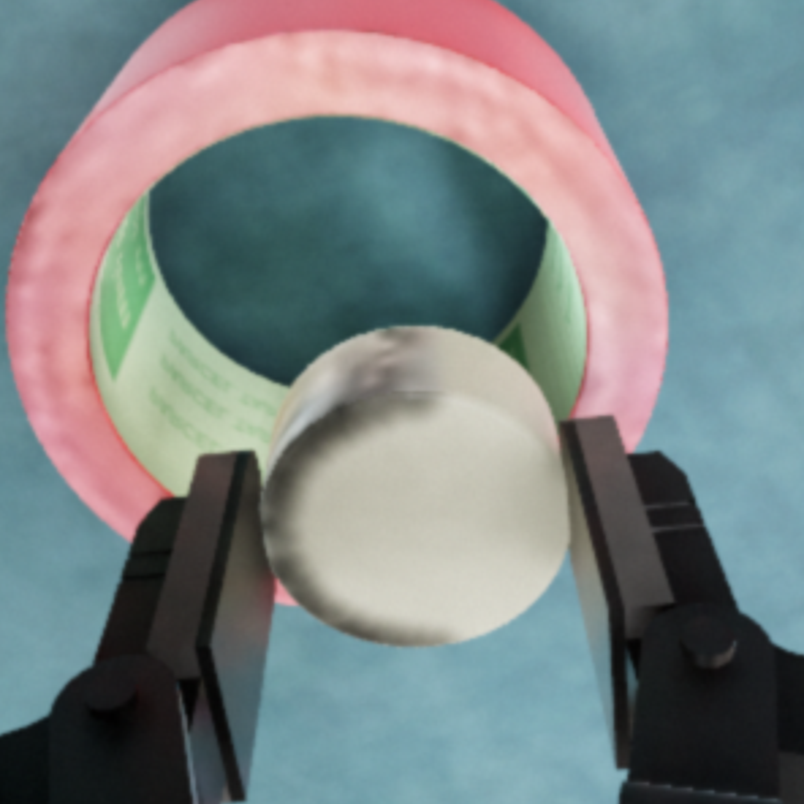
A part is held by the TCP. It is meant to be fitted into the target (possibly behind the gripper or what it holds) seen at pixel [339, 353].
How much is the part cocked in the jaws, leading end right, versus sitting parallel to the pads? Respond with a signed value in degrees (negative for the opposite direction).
0
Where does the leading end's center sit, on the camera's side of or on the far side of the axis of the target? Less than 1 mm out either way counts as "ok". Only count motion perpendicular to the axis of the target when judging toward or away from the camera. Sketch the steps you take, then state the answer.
Leading end at [413, 449], target at [339, 353]
Gap along the axis ≈ 14.5 mm
Pushed straight in, it lands at [412, 395]
Its miss has a component of 40.4 px away from the camera
Scale that way ≈ 5.66 px/mm
Offset = 40.4 / 5.66 = 7.1 mm
Final answer: Far side
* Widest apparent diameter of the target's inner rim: 504 px
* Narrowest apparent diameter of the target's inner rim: 436 px
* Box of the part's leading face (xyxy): [271, 323, 555, 563]
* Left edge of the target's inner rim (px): [86, 349]
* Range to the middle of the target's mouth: 18.0 cm
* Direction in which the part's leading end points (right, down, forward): [-0.01, -0.39, 0.92]
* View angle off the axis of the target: 30°
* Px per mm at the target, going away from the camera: 5.8
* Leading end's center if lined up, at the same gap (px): [335, 405]
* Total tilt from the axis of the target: 1°
